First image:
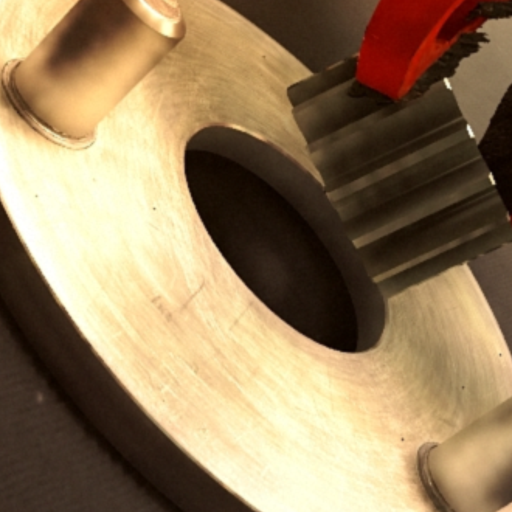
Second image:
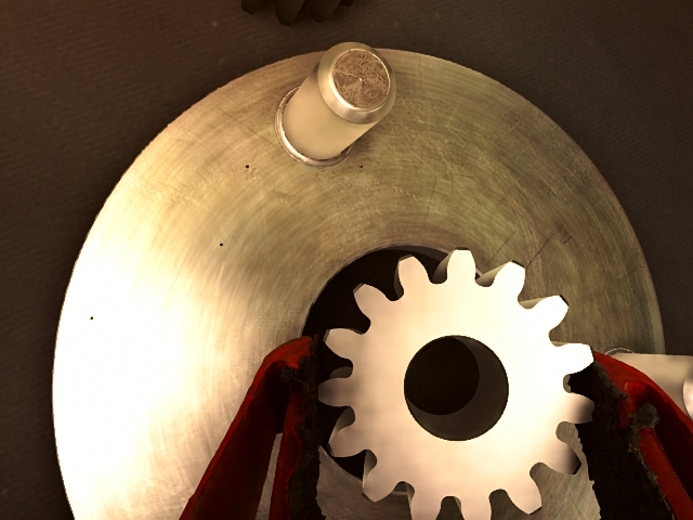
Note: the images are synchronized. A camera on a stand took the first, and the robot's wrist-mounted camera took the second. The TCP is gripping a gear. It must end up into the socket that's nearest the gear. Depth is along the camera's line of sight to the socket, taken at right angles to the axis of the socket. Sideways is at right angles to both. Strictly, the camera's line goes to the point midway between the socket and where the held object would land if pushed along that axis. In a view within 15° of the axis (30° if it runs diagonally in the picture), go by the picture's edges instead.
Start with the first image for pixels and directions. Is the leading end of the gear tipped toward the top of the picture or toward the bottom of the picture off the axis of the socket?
Up

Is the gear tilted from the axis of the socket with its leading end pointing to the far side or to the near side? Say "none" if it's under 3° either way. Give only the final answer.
Near side

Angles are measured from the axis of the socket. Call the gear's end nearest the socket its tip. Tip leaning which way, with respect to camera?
Toward the camera.

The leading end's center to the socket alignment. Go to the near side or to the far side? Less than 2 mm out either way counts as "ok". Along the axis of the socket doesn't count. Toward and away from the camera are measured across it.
ok

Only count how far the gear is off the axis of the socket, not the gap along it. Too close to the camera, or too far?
Too far.
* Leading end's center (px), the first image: (337, 193)
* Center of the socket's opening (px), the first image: (291, 233)
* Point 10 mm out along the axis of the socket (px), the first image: (330, 201)
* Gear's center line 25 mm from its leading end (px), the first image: (465, 133)
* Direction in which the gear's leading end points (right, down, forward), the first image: [-0.90, 0.42, 0.14]
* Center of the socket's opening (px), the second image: (415, 365)
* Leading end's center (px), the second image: (439, 374)
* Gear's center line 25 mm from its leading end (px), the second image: (456, 387)
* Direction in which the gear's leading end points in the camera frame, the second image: [0.05, 0.11, 0.99]
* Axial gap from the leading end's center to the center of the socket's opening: 0.0116 m
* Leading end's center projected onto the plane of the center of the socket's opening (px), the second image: (412, 370)
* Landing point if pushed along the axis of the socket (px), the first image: (293, 231)
